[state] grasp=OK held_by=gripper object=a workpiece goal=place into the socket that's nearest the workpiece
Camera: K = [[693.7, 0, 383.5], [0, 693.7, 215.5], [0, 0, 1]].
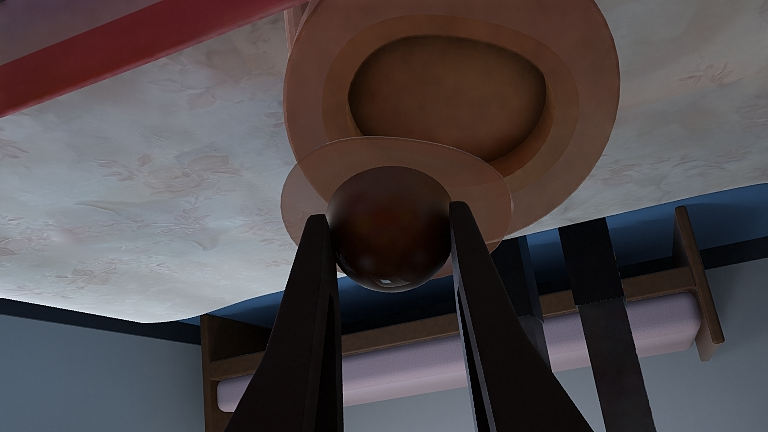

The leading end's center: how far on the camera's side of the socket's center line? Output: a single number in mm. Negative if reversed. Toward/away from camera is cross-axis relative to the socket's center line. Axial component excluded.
-5.4

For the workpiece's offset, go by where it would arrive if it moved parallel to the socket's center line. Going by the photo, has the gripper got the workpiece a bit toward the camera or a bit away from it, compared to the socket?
A bit away from the camera, 5.4 mm.

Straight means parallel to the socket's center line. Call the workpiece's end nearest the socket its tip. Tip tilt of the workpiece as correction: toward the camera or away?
As correction, the tip should be tilted 6° away from the camera.

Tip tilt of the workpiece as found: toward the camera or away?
As found, the tip is tilted 6° toward the camera.

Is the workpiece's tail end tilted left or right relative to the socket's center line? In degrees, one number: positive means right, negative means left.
0
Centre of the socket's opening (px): [450, 112]
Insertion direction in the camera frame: [-0.01, -0.55, 0.84]
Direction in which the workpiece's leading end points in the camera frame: [-0.02, -0.63, 0.78]
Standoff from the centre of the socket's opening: 33.0 mm
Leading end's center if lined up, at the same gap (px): [464, 179]
